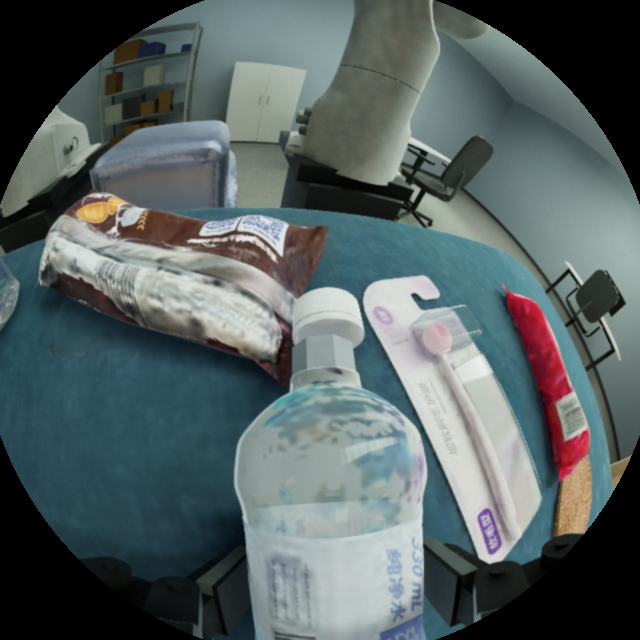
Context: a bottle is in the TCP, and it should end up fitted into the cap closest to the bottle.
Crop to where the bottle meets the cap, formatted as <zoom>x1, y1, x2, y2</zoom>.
<zoom>190, 230, 540, 580</zoom>
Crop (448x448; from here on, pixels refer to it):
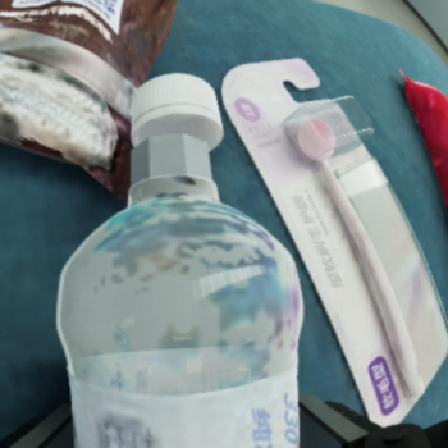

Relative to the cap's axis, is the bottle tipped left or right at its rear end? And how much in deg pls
Left, 1°

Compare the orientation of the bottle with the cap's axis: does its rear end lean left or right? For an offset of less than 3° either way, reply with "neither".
neither

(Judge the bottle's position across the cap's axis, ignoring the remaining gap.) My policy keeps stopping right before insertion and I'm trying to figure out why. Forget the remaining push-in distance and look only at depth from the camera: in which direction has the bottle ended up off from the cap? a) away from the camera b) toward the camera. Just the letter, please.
b

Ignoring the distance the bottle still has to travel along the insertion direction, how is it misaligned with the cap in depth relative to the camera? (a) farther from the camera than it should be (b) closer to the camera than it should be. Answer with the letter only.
b

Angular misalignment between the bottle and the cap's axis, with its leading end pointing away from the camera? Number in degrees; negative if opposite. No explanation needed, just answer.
+1

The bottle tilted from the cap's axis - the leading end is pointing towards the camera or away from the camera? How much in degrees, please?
Away, 1°

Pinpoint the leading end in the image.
(170, 154)

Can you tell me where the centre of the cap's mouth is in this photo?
(177, 140)

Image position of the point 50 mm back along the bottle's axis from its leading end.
(180, 321)

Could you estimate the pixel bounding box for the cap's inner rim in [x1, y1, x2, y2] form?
[135, 115, 219, 159]

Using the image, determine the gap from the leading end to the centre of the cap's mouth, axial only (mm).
5.8 mm

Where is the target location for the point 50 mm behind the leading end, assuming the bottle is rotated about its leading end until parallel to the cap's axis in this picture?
(182, 321)

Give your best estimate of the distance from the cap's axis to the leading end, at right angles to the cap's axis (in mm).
3.1 mm
